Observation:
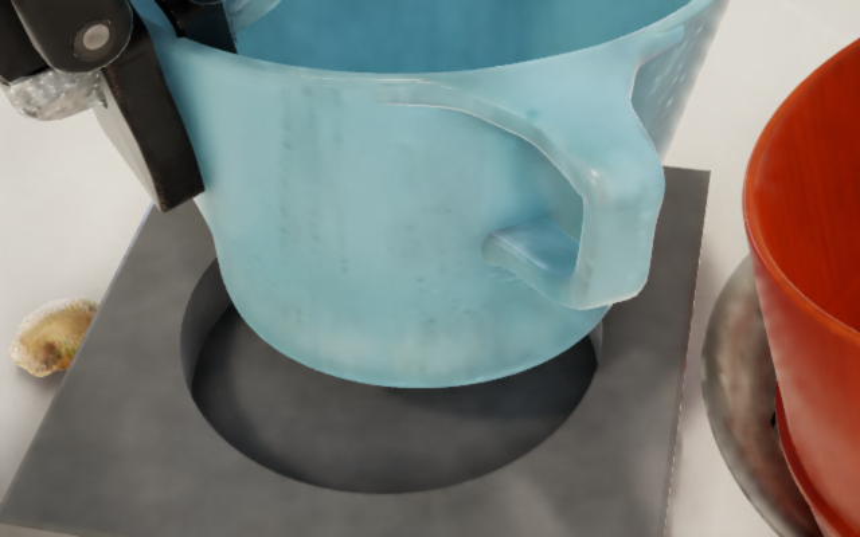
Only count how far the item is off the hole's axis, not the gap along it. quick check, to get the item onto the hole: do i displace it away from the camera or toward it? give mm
toward the camera, 4.5 mm

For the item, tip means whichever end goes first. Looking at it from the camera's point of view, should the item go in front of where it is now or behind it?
front

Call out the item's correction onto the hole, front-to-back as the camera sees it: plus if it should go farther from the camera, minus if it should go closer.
-4.5 mm

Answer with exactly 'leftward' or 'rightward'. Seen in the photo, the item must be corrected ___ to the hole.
leftward

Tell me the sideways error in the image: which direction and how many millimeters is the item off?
Right, 6.6 mm

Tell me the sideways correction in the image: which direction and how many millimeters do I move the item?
Left, 6.6 mm

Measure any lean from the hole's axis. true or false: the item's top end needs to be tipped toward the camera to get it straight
true

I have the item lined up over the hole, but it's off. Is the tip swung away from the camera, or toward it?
Toward the camera.

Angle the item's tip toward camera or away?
away
